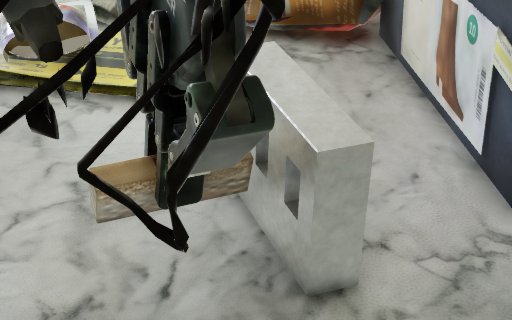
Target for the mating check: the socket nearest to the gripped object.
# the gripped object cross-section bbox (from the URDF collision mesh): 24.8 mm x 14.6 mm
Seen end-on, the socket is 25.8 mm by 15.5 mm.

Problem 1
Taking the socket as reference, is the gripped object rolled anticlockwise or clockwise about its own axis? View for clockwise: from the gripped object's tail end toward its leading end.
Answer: Clockwise
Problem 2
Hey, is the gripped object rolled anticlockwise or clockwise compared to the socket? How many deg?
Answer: Clockwise, 19 deg
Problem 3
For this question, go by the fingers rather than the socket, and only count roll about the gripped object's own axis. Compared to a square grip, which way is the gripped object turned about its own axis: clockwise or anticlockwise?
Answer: Clockwise
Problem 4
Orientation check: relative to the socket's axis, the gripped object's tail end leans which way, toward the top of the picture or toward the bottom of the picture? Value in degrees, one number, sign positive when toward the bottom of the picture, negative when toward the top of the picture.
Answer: 1
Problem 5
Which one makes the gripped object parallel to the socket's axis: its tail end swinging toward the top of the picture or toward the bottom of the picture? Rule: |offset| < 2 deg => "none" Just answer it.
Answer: none
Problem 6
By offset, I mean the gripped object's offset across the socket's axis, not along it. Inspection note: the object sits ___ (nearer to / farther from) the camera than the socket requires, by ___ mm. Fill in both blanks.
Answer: Farther from, 5.5 mm
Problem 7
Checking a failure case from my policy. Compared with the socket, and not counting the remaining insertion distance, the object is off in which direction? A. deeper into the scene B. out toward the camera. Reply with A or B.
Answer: A
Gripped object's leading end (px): [246, 164]
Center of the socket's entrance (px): [261, 148]
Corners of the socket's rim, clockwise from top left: [256, 117], [269, 132], [267, 179], [255, 163]
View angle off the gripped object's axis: 72 deg
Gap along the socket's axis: 7.5 mm
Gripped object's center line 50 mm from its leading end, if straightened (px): [145, 182]
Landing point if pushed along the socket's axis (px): [260, 161]
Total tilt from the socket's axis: 1 deg
